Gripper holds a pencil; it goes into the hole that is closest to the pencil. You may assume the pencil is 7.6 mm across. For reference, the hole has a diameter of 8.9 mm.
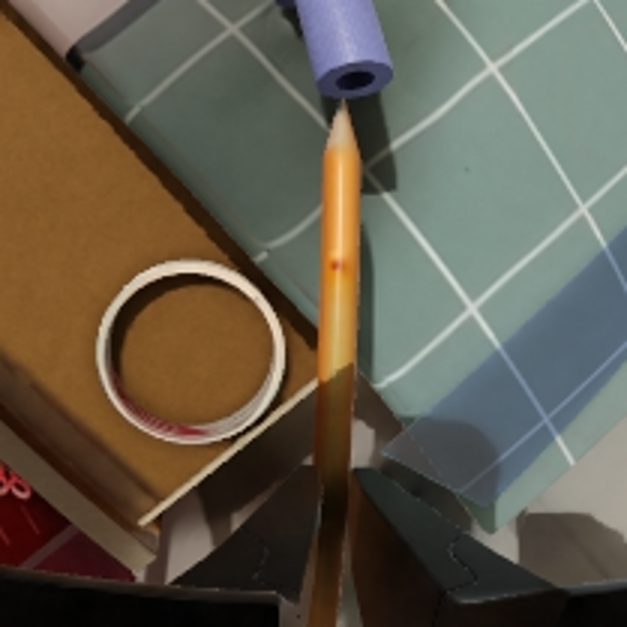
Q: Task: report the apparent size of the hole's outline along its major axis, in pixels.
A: 40
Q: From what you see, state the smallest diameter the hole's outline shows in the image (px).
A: 18
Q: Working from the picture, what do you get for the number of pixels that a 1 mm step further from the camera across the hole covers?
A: 2.0
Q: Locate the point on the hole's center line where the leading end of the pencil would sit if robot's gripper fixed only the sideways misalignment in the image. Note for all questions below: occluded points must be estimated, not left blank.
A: [360, 100]
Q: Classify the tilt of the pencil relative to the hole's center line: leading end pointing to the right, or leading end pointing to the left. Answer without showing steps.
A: right
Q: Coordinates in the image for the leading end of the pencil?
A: [342, 96]
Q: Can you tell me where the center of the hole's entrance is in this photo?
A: [355, 80]
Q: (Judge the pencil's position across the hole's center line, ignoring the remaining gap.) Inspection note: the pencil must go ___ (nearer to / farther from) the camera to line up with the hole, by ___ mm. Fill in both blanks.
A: Farther from, 3.8 mm
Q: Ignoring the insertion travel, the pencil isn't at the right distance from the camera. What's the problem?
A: It's too close to the camera.
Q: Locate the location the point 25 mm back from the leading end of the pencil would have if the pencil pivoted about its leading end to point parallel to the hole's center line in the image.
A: [366, 205]
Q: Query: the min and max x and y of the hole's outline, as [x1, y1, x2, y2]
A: [335, 70, 374, 89]
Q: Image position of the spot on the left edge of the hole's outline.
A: [335, 84]
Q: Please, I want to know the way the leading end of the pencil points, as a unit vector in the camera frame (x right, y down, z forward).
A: [0.04, -1.00, -0.09]
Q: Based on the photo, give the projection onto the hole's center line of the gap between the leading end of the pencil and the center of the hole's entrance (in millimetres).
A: 5.3
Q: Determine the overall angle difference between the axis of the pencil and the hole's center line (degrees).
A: 12
